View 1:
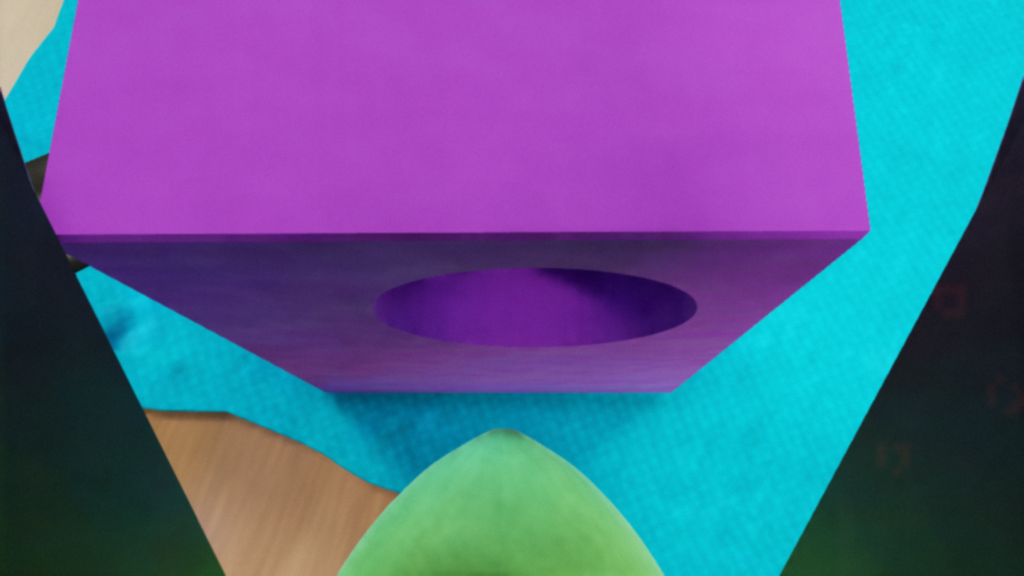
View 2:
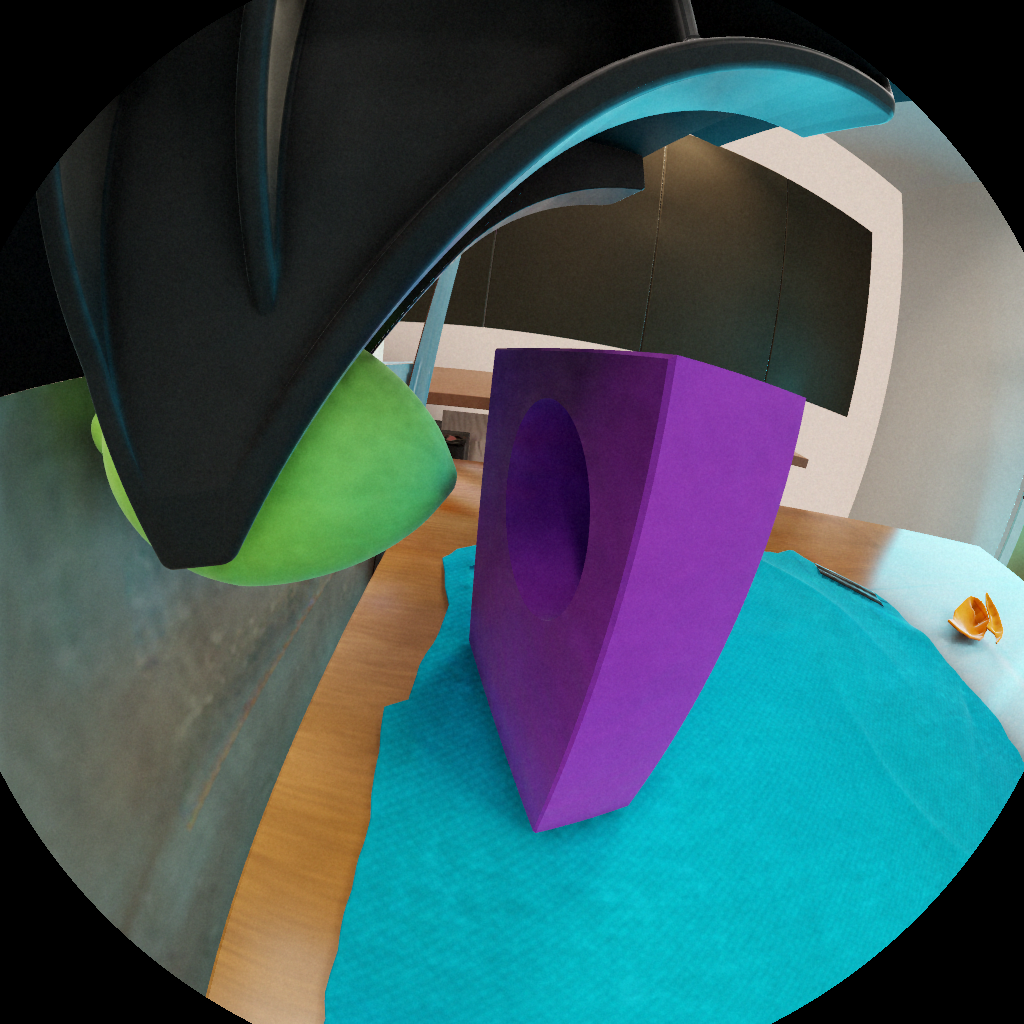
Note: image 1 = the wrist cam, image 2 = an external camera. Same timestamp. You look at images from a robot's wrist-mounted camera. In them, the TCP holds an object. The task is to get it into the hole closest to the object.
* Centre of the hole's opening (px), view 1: (533, 315)
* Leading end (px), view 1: (503, 428)
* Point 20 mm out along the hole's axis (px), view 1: (534, 472)
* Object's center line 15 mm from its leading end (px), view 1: (502, 560)
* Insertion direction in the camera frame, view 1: [0.00, -0.96, 0.27]
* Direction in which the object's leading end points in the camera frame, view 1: [0.00, -0.91, 0.42]
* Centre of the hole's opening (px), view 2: (537, 509)
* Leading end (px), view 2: (456, 480)
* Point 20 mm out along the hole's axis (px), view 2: (430, 509)
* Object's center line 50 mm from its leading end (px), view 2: (196, 439)
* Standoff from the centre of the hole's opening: 15 mm
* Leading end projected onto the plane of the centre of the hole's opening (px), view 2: (533, 482)
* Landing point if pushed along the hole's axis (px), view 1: (504, 307)
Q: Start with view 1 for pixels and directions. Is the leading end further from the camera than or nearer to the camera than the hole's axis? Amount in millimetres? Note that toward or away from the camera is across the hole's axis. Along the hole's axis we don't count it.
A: Nearer, 4 mm
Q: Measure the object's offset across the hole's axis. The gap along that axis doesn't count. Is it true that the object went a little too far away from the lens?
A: No
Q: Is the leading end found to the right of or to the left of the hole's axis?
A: Left
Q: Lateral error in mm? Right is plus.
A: -4 mm
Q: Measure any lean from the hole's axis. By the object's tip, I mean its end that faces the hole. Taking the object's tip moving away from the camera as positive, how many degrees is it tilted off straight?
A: 9.2°
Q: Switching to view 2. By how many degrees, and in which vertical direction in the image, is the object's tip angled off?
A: 8.5° down
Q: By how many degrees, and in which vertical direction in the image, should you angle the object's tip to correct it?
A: 8.5° up
